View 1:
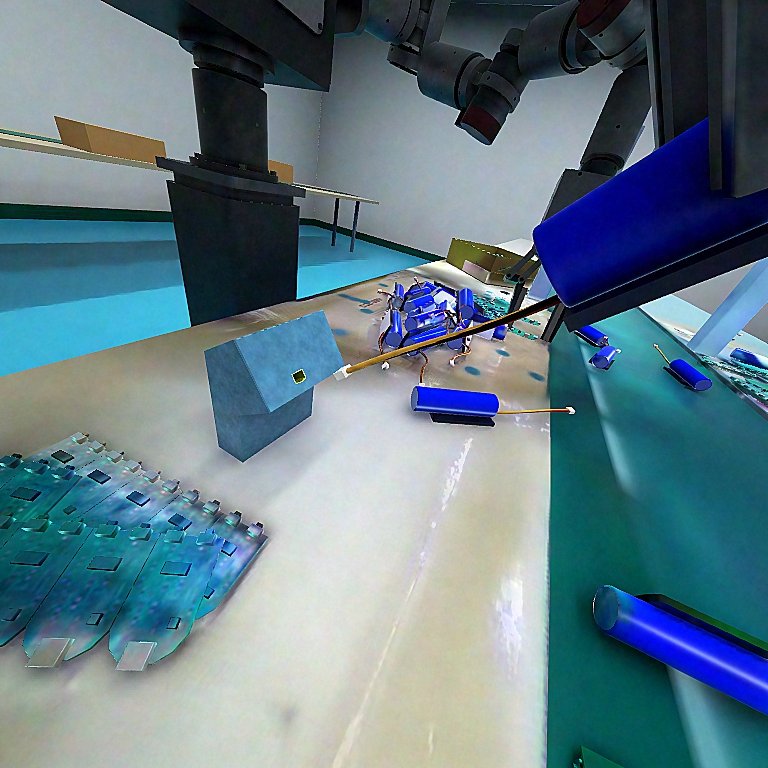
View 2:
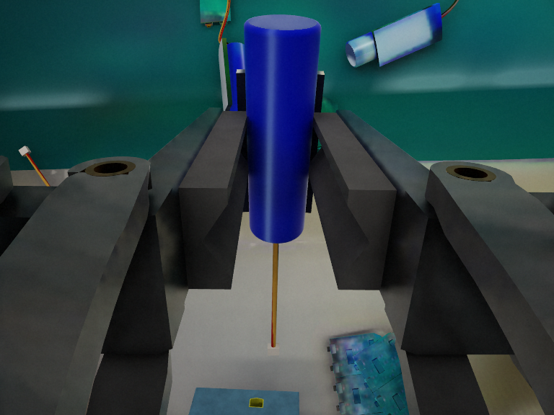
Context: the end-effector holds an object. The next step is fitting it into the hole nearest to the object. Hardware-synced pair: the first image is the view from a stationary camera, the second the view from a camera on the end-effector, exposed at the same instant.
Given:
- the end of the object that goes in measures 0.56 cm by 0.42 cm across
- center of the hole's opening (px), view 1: (299, 376)
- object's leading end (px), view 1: (339, 374)
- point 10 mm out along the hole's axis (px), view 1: (312, 374)
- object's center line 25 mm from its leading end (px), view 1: (383, 350)
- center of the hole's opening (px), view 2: (256, 402)
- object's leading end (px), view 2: (273, 352)
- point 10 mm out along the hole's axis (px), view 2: (256, 388)
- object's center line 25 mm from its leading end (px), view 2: (274, 320)
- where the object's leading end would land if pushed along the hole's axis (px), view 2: (272, 403)
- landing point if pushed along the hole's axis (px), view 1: (286, 383)
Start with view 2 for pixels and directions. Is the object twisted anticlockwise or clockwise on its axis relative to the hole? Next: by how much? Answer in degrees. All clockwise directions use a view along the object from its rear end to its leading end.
anticlockwise, 4.5°
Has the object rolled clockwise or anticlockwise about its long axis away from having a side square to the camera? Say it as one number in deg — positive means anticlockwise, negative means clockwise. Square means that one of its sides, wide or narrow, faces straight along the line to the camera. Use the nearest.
3.3
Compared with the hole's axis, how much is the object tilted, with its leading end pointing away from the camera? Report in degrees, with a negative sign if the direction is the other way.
13.3
